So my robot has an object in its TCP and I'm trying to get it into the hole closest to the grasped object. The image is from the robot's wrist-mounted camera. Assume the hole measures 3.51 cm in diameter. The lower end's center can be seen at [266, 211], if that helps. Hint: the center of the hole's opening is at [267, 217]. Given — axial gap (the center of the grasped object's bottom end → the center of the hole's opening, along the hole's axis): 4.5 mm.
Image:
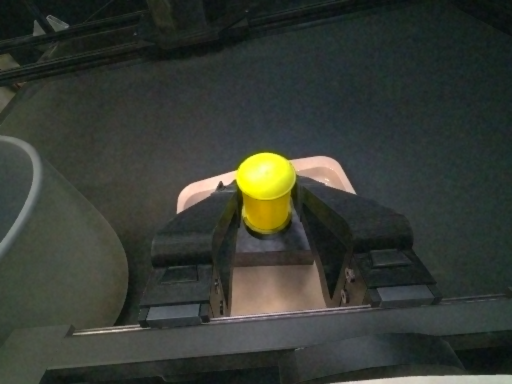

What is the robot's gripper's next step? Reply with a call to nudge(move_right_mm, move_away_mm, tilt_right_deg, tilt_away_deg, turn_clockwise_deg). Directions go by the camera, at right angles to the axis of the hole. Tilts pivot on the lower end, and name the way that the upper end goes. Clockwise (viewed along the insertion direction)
nudge(-0.3, -2.0, -4, 2, 0)
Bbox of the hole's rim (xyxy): [243, 196, 292, 240]
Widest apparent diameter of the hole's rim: 50 px
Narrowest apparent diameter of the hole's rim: 43 px
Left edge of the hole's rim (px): [243, 221]
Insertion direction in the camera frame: [0.13, 0.58, 0.80]
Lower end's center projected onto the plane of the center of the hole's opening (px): [267, 214]
